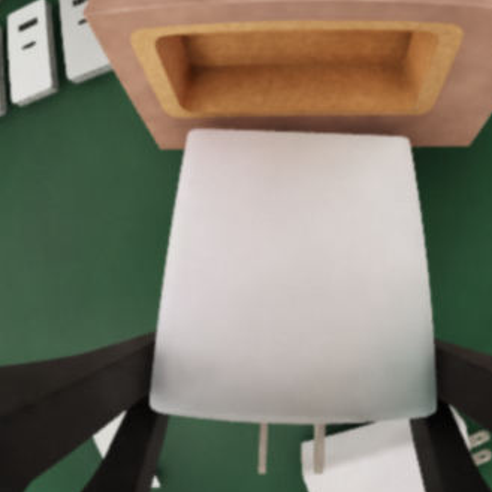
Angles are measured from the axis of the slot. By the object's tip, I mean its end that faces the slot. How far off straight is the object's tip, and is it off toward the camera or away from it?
5.3°, away from the camera
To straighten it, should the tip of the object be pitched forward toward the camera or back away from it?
The tip should be pitched forward toward the camera.
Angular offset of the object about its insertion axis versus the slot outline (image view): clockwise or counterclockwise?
clockwise
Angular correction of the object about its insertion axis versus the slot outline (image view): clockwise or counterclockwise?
counterclockwise
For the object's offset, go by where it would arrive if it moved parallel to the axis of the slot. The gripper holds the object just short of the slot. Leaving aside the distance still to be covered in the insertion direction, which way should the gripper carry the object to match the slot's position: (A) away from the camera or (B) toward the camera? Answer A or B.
B
